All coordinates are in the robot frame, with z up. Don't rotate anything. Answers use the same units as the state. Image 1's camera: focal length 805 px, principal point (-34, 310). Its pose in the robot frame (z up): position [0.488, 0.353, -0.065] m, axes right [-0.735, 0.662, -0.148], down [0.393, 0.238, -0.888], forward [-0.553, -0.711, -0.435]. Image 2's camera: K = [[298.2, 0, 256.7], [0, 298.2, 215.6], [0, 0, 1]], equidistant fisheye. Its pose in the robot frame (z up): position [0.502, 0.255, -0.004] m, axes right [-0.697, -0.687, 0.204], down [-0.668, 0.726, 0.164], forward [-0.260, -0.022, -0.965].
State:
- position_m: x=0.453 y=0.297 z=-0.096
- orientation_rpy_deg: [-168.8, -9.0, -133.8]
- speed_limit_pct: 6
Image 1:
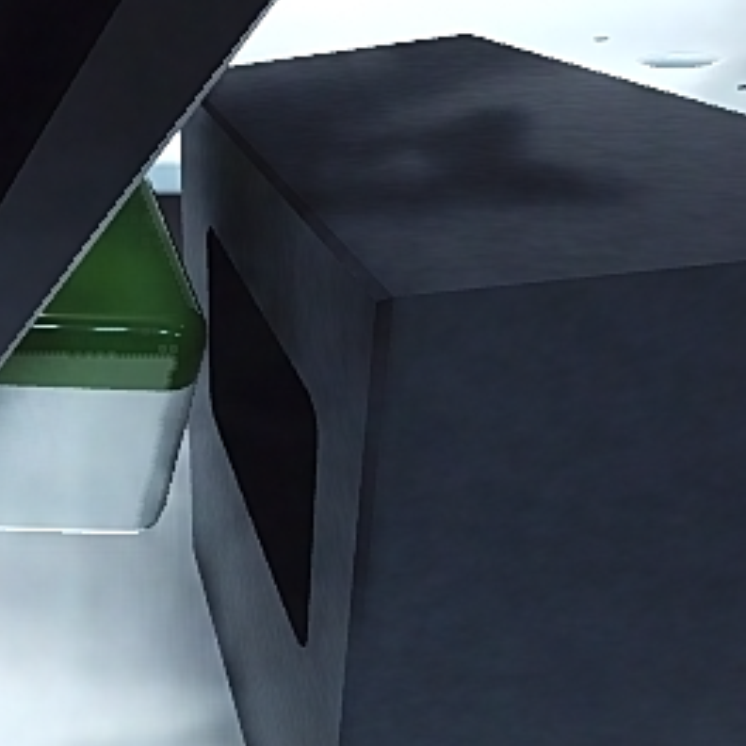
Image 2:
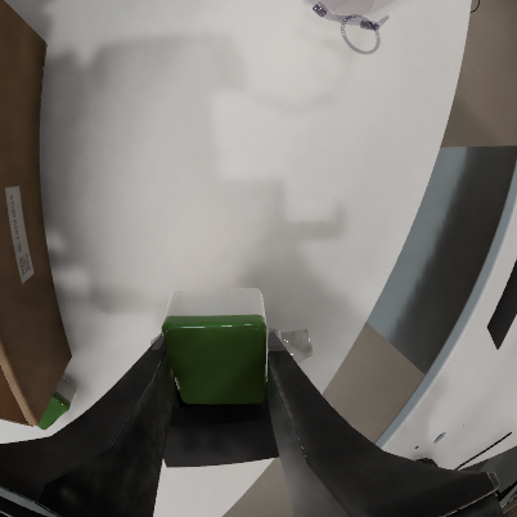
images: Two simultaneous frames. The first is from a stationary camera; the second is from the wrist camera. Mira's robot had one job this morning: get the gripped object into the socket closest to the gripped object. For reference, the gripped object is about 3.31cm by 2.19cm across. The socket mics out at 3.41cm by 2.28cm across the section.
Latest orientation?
[-168.8, -9.0, -133.8]
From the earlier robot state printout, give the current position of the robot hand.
x=0.453 y=0.297 z=-0.096
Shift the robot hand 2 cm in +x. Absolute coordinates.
x=0.473 y=0.297 z=-0.096
